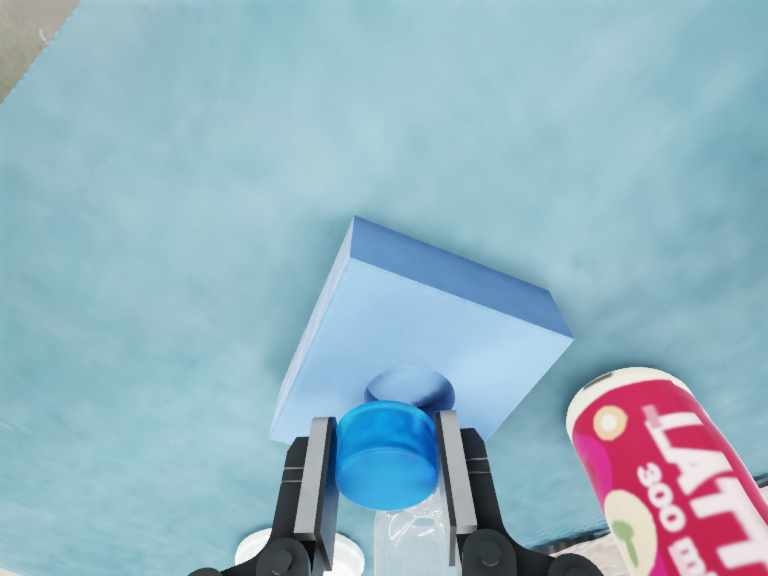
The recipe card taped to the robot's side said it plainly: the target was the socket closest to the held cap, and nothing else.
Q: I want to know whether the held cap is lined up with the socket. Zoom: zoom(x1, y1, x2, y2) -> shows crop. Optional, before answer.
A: zoom(280, 300, 510, 530)
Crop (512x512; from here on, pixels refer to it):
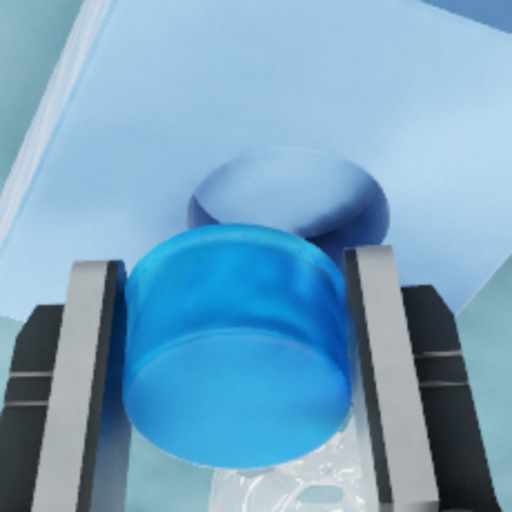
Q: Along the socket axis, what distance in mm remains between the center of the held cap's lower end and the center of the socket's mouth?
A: 21 mm
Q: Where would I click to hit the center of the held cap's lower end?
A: (235, 298)
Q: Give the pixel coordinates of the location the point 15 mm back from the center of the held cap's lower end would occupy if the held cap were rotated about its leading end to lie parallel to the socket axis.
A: (236, 391)
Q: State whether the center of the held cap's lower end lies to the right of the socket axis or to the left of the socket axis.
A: Left
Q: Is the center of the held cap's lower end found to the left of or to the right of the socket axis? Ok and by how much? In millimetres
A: Left, 9 mm
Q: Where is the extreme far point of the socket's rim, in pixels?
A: (289, 287)
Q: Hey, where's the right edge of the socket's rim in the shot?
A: (390, 217)
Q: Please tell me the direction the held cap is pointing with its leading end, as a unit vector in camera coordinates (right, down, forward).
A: [-0.01, -0.54, 0.84]
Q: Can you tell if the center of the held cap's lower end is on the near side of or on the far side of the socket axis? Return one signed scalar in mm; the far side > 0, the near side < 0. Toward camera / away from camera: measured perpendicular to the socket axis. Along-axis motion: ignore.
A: -7
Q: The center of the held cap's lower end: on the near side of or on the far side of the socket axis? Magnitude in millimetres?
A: Near side, 7 mm
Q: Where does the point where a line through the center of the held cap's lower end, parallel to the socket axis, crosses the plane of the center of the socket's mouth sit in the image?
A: (235, 192)
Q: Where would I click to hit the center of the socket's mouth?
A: (288, 220)
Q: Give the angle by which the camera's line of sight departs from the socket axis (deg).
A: 48°
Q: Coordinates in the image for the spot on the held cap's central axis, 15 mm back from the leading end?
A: (237, 390)
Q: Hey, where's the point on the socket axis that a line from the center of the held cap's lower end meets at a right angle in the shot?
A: (294, 327)
